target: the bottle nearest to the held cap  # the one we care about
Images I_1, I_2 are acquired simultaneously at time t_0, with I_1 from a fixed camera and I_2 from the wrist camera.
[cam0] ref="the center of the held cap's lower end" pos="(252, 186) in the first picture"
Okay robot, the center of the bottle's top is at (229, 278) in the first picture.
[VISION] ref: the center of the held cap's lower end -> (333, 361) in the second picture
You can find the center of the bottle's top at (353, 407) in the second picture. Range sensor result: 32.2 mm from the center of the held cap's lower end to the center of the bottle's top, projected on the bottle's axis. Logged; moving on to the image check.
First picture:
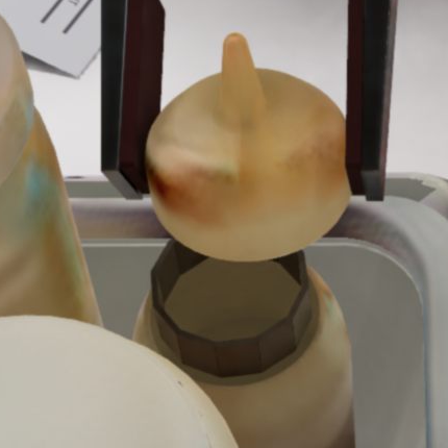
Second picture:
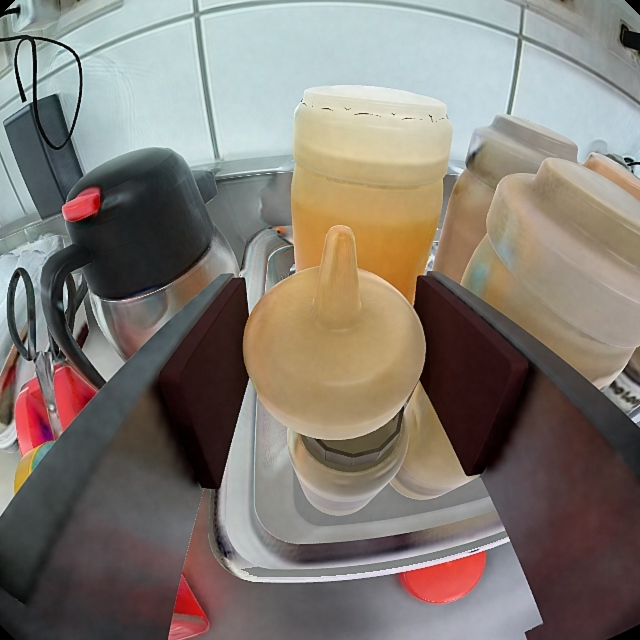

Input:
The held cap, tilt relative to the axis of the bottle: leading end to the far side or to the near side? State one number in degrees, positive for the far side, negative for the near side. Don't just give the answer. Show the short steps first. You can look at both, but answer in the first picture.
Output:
Leading end at (252, 186)
30 mm back along its center line: (239, 81)
If it were straight, that would be at (240, 90)
The difference has a component of 9.3 px to the far side
At about 3.82 px/mm, that's 9.3 / 3.82 = 2.4 mm
Its top leans asin(2.4 / 30) = 5° that way, so its leading end points to the near side
=> -5
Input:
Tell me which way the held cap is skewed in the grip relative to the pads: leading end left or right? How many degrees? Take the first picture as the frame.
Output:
1 deg left
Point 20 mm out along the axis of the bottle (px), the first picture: (220, 226)
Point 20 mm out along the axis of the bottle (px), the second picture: (358, 379)
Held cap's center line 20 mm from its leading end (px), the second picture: (336, 314)
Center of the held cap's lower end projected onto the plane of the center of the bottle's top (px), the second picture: (331, 412)
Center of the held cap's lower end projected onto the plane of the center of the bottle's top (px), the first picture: (262, 274)
